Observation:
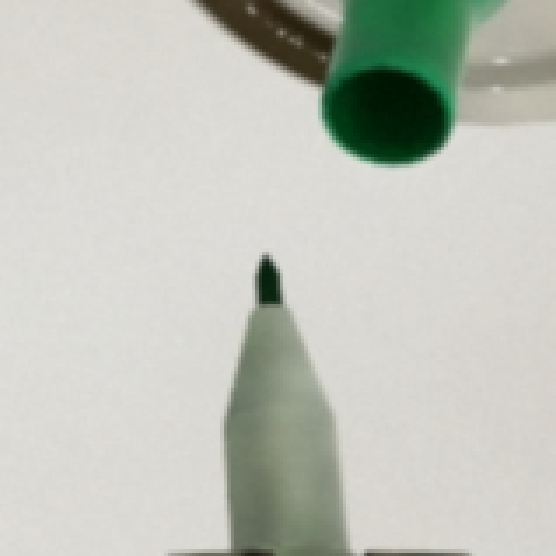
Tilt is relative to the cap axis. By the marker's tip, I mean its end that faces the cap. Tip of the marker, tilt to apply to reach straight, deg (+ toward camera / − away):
-24°
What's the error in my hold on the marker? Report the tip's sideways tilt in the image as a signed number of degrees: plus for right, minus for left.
-17°
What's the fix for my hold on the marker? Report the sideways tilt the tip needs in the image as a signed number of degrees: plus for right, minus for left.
17°
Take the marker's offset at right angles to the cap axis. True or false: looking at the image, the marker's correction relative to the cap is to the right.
True
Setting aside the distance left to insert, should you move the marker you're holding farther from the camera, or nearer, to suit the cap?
Nearer
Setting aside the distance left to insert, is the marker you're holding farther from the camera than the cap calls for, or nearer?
Farther
